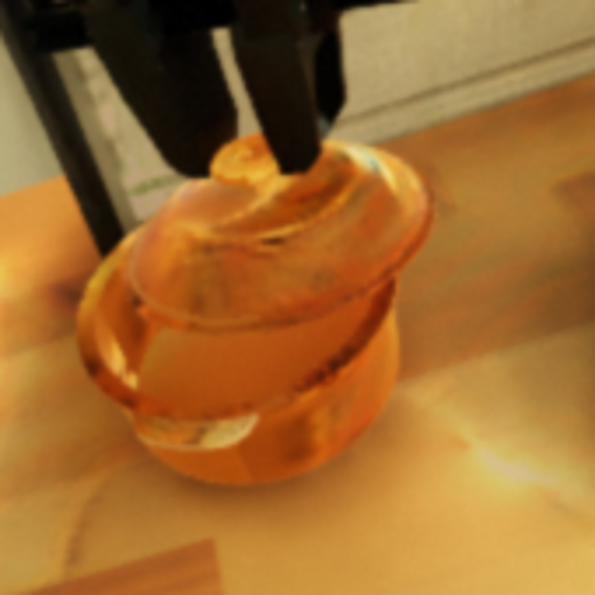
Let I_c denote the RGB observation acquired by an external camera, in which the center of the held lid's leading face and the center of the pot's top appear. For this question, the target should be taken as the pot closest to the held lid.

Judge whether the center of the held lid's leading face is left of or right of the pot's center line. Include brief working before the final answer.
Bottom at (275, 232), pot at (232, 287)
Gap along the axis ≈ 13.4 mm
Pushed straight on, it lands at (286, 268)
Its miss has a component of 57.6 px right
Scale that way ≈ 3.69 px/mm
Offset = 57.6 / 3.69 = 15.6 mm
Final answer: Right

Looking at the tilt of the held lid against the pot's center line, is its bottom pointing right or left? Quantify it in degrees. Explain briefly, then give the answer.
Bottom at (275, 232)
20 mm back along its center line: (254, 167)
If it were straight, that would be at (256, 173)
The difference has a component of 0.2 px left
At about 4.0 px/mm, that's 0.2 / 4.0 = 0.0 mm
Its upper end leans asin(0.0 / 20) = 0° that way
Final answer: 0 deg

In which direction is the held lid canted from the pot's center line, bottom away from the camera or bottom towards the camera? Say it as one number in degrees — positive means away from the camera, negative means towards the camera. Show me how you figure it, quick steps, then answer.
Bottom at (275, 232)
20 mm back along its center line: (254, 167)
If it were straight, that would be at (256, 173)
The difference has a component of 7.1 px away from the camera
At about 2.36 px/mm, that's 7.1 / 2.36 = 3.0 mm
Its upper end leans asin(3.0 / 20) = 9° that way, so its bottom points towards the camera
Final answer: -9

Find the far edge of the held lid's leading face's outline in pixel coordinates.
(248, 164)

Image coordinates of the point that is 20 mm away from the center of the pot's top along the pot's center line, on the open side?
(212, 233)

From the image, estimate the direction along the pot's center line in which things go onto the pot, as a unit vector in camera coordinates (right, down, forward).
[0.27, 0.72, 0.64]

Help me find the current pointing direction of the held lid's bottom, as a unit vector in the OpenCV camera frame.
[0.30, 0.81, 0.51]

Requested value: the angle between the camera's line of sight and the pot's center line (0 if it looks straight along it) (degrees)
48 deg

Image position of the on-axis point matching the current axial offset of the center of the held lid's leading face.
(219, 251)
